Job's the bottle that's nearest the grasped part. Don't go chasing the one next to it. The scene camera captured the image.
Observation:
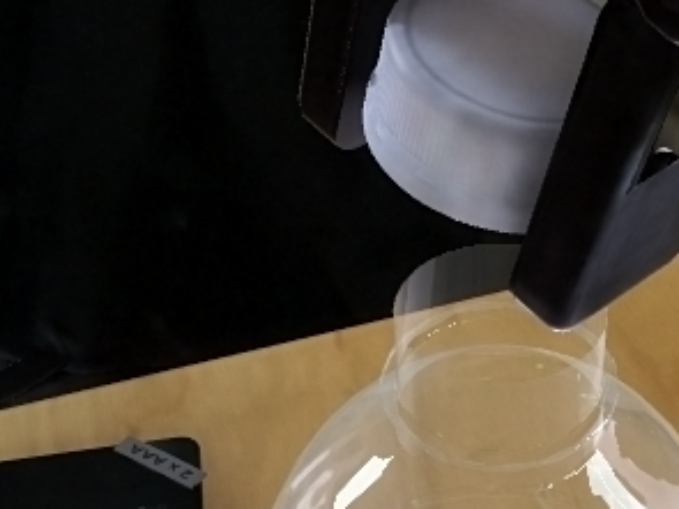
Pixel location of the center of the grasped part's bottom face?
(499, 138)

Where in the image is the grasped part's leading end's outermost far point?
(502, 56)

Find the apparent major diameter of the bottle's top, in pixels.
240 px

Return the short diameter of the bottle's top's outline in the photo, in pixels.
164 px

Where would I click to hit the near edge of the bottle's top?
(499, 462)

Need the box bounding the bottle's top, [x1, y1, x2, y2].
[379, 296, 619, 461]

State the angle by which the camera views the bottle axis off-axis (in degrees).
46.7°

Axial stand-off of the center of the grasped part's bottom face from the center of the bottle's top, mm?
30.0 mm

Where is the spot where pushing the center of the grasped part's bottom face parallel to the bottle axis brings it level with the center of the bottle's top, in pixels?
(497, 352)

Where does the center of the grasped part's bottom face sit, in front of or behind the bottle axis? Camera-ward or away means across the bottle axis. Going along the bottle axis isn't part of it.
Behind

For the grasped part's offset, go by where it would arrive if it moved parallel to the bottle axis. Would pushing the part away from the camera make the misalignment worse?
Yes

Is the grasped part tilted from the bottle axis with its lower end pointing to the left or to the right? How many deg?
Left, 12.3°

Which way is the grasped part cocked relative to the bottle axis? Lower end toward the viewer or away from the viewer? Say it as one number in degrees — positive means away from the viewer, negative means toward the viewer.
+5.7
